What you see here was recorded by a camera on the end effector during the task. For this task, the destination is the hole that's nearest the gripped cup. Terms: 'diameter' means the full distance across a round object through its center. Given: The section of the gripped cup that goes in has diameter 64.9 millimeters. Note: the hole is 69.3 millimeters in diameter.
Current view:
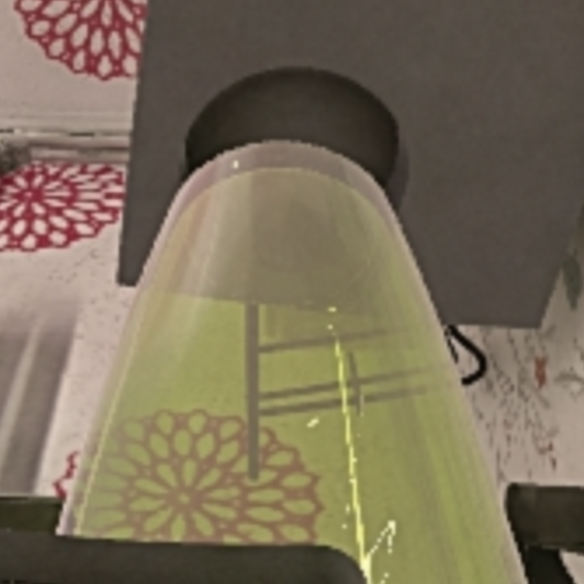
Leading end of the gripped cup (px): (280, 233)
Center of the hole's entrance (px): (294, 175)
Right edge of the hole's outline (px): (408, 166)
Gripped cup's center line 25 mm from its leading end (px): (281, 296)
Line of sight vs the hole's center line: 26.4 degrees
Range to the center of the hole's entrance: 25.8 cm
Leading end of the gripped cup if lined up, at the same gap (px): (300, 233)
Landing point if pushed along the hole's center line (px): (277, 176)
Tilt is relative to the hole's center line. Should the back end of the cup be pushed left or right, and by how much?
Right, 1.8°
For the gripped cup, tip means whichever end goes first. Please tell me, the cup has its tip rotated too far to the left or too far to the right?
Too far to the right.
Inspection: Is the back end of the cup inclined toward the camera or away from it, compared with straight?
The back end is inclined 7.1° away from the camera.
